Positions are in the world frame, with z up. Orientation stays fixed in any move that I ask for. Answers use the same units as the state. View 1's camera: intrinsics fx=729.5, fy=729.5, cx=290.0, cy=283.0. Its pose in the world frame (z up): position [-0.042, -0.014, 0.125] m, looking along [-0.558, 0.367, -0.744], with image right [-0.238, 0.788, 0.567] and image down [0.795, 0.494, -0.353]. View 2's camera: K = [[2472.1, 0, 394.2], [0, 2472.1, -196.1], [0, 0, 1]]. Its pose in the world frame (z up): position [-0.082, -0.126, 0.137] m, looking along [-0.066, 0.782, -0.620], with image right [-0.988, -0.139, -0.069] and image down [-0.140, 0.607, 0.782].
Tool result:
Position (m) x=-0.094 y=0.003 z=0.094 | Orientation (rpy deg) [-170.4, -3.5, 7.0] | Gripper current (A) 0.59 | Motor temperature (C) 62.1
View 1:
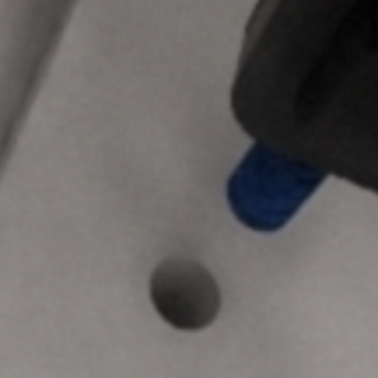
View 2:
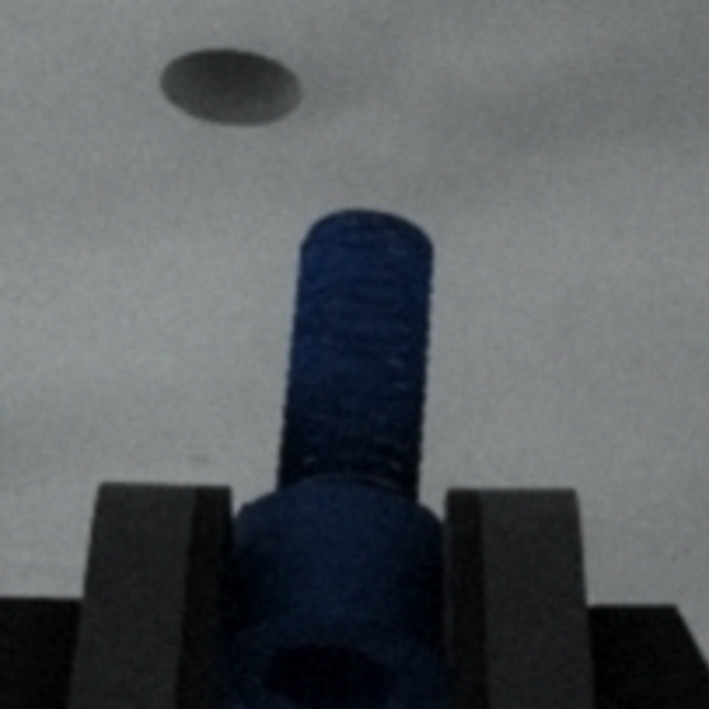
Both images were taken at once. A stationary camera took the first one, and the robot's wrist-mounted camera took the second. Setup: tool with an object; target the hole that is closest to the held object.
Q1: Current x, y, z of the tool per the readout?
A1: x=-0.094 y=0.003 z=0.094
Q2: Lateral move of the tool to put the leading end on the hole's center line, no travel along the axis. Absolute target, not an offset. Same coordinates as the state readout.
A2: x=-0.085 y=0.002 z=0.094
